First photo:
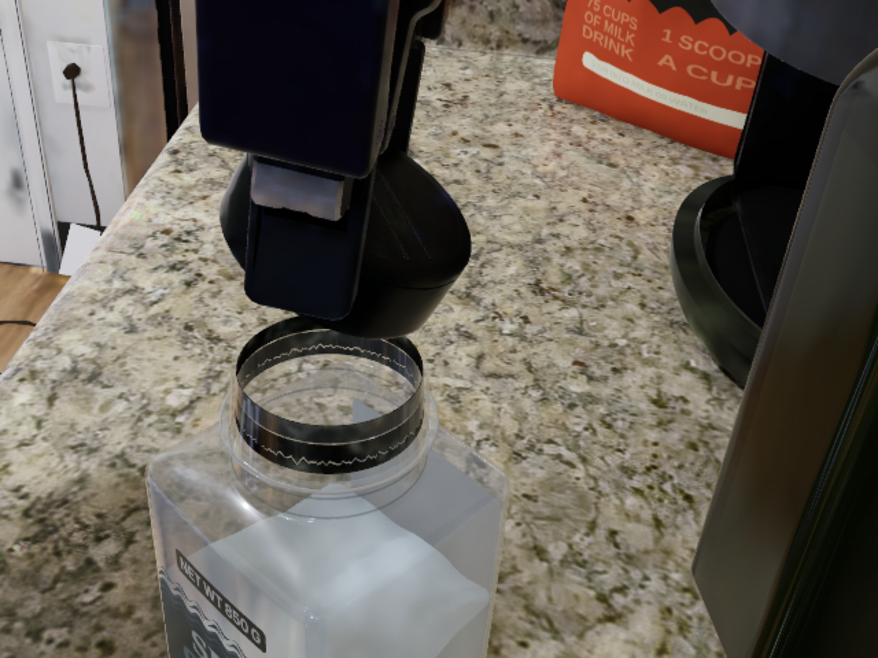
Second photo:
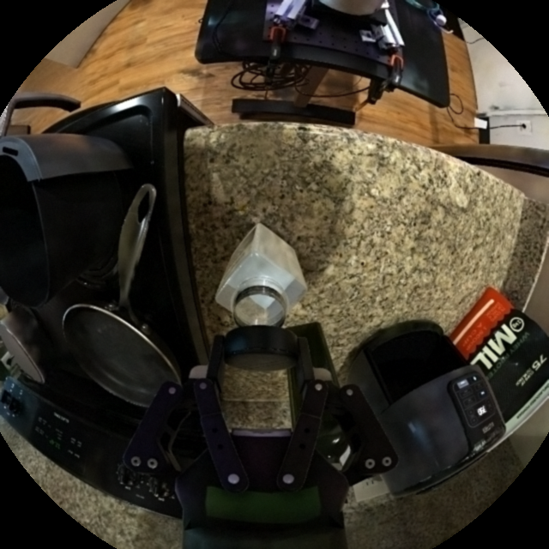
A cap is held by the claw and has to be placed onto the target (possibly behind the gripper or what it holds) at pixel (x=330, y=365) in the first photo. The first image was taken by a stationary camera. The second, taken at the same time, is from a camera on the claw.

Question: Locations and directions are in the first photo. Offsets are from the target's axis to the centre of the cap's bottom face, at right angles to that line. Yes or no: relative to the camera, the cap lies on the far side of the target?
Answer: Yes
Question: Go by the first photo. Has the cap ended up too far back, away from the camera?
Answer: Yes
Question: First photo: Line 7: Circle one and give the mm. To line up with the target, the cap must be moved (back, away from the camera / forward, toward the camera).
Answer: Forward, toward the camera, 2.3 mm
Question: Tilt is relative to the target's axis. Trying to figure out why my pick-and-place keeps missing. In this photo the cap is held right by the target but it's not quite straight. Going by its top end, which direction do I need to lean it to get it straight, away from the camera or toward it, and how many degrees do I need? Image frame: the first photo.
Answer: Away from the camera, 6°
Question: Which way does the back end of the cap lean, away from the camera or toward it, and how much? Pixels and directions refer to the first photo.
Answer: Toward the camera, 6 degrees.
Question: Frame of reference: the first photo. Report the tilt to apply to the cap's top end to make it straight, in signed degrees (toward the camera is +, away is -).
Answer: -6°
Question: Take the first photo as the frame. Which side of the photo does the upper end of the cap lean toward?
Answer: The right.
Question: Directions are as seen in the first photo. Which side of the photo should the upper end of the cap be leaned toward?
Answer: The left.
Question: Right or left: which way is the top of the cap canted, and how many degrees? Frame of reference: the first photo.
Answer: Right, 26 degrees
